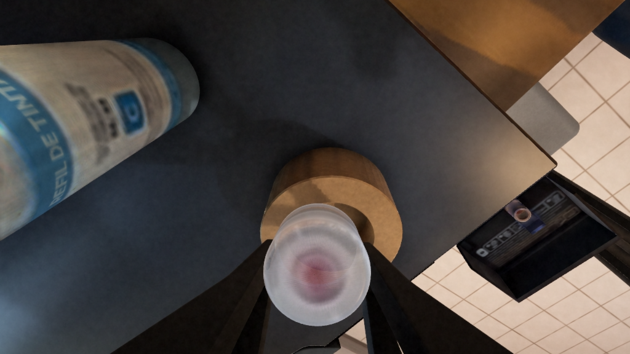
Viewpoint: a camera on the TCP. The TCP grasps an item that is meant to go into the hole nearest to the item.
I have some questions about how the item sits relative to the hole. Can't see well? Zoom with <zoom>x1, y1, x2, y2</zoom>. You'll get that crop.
<zoom>120, 74, 400, 354</zoom>
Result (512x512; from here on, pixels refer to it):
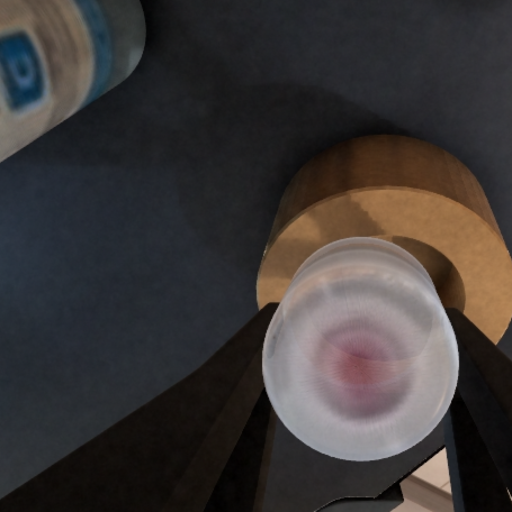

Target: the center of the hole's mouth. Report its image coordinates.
(385, 302)

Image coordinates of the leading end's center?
(361, 313)

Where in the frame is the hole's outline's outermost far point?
(385, 361)

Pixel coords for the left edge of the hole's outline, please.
(306, 302)

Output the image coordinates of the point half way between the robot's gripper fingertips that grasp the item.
(362, 327)

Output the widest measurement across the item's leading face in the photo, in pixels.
155 px

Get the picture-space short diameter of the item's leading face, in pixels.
153 px

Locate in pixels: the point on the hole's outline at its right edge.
(465, 302)

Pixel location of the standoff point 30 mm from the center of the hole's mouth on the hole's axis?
(389, 399)

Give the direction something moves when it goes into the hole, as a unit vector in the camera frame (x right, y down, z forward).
[0.02, -0.46, 0.89]

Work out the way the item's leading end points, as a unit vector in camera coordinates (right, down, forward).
[0.02, -0.03, 1.00]

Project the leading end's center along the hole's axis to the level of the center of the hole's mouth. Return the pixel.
(362, 287)

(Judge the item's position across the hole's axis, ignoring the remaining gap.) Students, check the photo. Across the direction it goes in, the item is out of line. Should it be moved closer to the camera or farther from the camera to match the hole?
Farther

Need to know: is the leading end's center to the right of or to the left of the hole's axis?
left

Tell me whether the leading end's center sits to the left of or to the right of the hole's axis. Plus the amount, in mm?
left, 5.7 mm

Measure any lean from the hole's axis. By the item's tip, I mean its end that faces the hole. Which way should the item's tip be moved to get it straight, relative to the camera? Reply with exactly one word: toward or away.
toward

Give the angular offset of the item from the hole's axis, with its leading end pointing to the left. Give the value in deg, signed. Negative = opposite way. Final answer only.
1

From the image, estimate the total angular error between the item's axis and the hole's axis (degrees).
26 degrees
